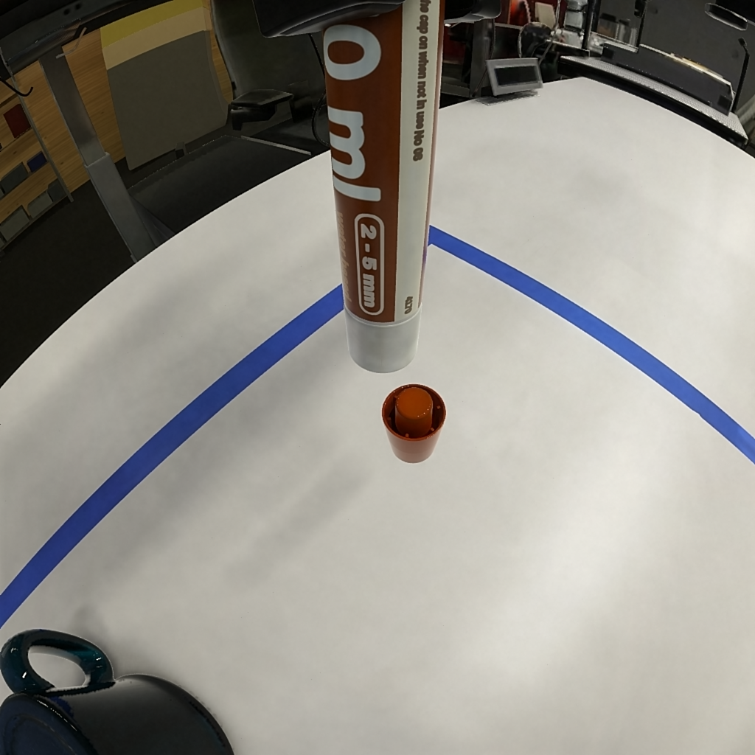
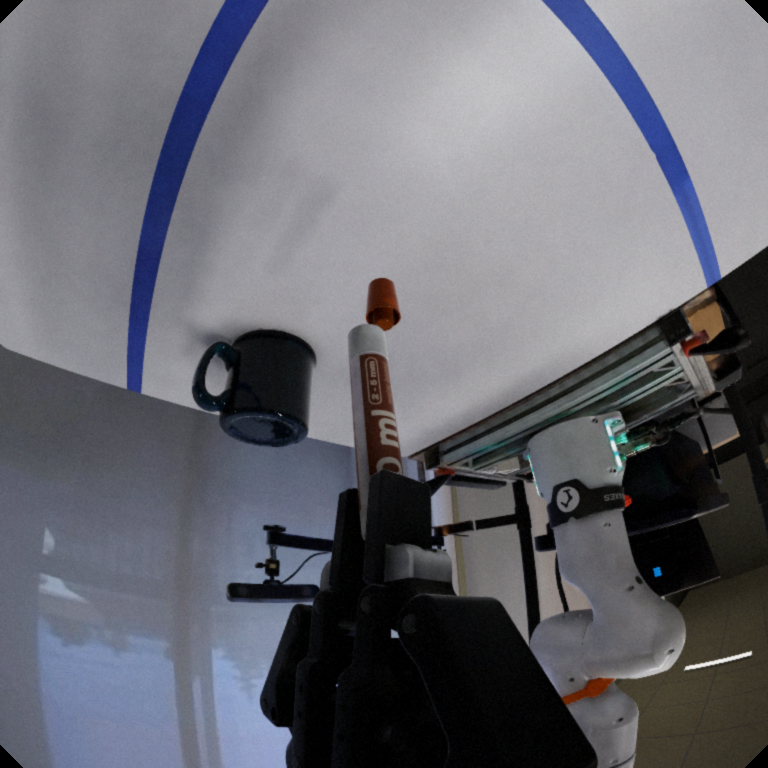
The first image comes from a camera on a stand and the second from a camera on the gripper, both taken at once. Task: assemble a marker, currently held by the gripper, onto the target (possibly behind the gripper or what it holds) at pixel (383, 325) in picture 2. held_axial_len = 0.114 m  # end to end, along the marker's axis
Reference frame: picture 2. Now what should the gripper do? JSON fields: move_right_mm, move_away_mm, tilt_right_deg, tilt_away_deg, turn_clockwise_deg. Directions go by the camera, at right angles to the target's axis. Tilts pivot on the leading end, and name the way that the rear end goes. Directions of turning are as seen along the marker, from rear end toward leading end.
{"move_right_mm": 8.7, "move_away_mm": 8.1, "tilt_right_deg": -3, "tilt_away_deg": 3, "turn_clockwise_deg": 0}
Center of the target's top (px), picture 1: x=414, y=401
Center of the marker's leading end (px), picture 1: x=382, y=346
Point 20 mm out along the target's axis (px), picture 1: x=415, y=357
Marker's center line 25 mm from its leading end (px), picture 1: x=383, y=267
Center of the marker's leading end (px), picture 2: x=366, y=336
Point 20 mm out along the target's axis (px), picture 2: x=385, y=357
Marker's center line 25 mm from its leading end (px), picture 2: x=370, y=380
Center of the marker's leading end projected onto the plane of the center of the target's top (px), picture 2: x=365, y=315
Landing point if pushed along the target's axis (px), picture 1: x=385, y=374

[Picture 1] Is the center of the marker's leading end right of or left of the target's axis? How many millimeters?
Left, 7.5 mm

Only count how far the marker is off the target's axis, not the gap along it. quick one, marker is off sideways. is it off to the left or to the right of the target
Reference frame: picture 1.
to the left
